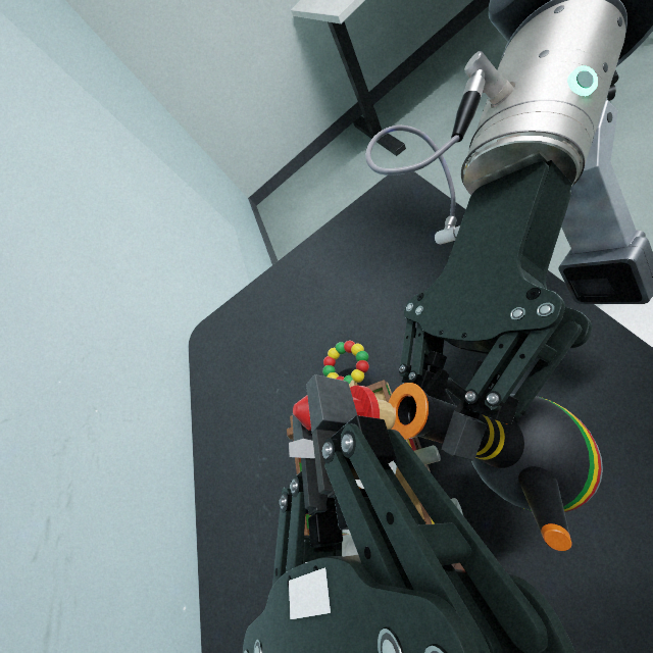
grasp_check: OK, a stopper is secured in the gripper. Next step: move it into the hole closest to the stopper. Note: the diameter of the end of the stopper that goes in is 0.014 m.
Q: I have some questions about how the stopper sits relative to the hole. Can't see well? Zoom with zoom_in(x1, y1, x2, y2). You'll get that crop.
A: zoom_in(280, 320, 500, 540)
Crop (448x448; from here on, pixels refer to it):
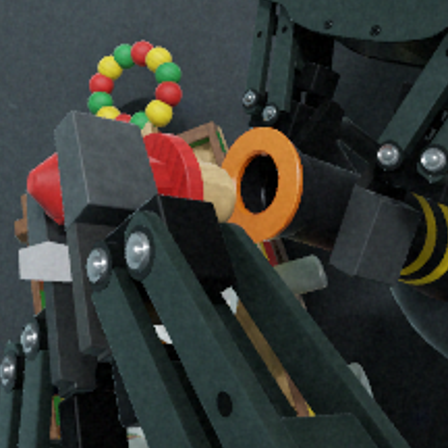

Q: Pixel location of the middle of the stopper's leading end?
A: (216, 196)

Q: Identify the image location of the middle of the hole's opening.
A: (254, 182)

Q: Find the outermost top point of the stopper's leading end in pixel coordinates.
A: (220, 165)

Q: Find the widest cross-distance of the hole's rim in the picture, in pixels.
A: 62 px

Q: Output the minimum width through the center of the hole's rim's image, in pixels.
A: 42 px

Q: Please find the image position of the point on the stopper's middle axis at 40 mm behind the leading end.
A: (57, 184)

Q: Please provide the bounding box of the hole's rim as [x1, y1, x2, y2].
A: [233, 152, 276, 213]

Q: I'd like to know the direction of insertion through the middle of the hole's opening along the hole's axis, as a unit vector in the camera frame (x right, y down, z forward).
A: [0.86, 0.35, 0.37]

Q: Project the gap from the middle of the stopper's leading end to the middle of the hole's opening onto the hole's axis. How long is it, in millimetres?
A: 15.0 mm

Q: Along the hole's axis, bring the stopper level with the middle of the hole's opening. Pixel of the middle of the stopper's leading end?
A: (266, 211)

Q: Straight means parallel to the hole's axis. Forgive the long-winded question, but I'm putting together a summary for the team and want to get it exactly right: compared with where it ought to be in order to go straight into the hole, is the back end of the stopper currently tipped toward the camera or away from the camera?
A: Toward

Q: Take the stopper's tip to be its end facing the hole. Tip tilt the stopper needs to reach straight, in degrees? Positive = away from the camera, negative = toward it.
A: -5°

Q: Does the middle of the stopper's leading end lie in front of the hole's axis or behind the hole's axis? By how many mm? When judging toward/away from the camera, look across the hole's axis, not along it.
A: in front, 6.1 mm

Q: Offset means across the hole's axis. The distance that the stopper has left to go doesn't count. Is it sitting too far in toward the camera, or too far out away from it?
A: Too far in toward the camera

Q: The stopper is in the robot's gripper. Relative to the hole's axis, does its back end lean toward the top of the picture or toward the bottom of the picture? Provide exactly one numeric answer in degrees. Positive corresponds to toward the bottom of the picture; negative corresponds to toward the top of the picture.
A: 9

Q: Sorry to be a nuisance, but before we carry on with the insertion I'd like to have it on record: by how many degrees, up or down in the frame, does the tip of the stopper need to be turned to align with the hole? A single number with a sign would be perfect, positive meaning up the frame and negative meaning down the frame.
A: -9°

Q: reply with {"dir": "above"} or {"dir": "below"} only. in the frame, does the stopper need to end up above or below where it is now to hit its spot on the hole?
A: {"dir": "above"}

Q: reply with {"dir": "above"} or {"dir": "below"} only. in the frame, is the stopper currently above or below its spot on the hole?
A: {"dir": "below"}

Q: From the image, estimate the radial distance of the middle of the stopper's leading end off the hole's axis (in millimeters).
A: 8.3 mm
